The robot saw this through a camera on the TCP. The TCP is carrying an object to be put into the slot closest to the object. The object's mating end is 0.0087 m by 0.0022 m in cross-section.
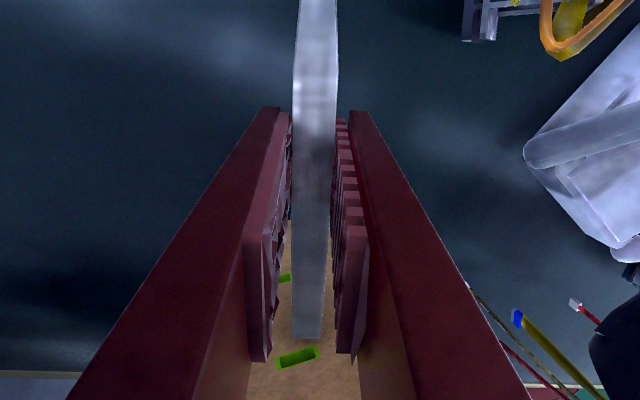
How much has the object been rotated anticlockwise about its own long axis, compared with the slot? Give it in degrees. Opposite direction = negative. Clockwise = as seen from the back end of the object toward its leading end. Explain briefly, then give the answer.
Across its leading end, its midline runs from (292, 335) to (320, 336)
Matched to the slot, that would run from (292, 338) to (320, 333)
So it's rolled about 15° clockwise
=> -15

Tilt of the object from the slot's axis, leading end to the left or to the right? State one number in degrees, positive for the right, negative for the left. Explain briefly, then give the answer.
Leading end at (306, 335)
50 mm back along its center line: (313, 190)
If it were straight, that would be at (280, 189)
The difference has a component of 31.1 px to the right
At about 4.43 px/mm, that's 31.1 / 4.43 = 7.0 mm
Its back end leans asin(7.0 / 50) = 8° that way, so its leading end points to the left
=> -8

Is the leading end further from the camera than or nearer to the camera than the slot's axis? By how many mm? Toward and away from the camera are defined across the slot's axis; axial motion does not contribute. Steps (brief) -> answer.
Leading end at (306, 335), slot at (297, 357)
Gap along the axis ≈ 1.5 mm
Pushed straight in, it lands at (307, 339)
Its miss has a component of 15.9 px further from the camera
Scale that way ≈ 2.9 px/mm
Offset = 15.9 / 2.9 = 5.5 mm
=> further, 5.5 mm

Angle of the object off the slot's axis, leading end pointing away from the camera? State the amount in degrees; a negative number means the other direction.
3

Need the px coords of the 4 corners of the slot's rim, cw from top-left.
(279, 357), (313, 347), (316, 357), (281, 368)

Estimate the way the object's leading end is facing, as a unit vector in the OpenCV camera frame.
[-0.05, 0.85, 0.52]

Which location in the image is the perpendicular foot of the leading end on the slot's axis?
(296, 354)
